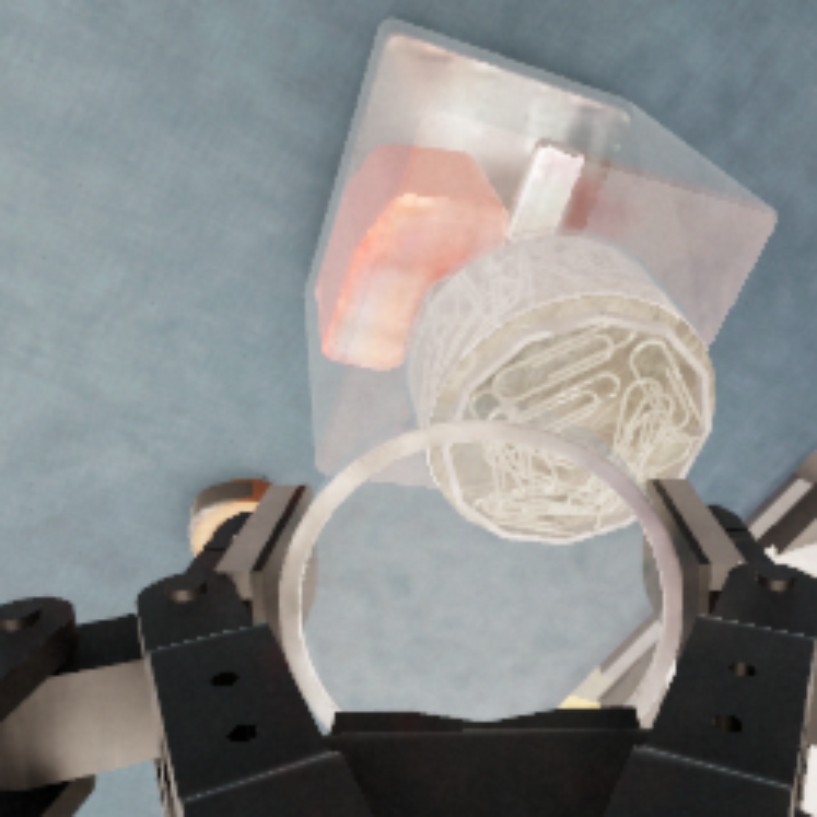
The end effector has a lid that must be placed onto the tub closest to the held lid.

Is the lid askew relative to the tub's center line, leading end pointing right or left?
Right

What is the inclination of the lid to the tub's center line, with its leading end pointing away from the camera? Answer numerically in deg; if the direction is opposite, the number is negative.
+23

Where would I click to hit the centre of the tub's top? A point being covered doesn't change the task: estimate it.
(581, 440)

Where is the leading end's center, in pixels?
(481, 579)

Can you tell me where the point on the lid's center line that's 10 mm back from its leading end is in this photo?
(482, 610)

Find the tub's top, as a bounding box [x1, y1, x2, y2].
[443, 317, 711, 543]

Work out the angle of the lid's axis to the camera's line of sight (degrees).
27

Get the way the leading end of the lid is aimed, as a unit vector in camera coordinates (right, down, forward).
[-0.02, -0.22, 0.98]

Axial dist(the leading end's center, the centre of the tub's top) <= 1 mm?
No

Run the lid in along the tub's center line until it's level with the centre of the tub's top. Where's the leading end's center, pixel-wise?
(452, 476)
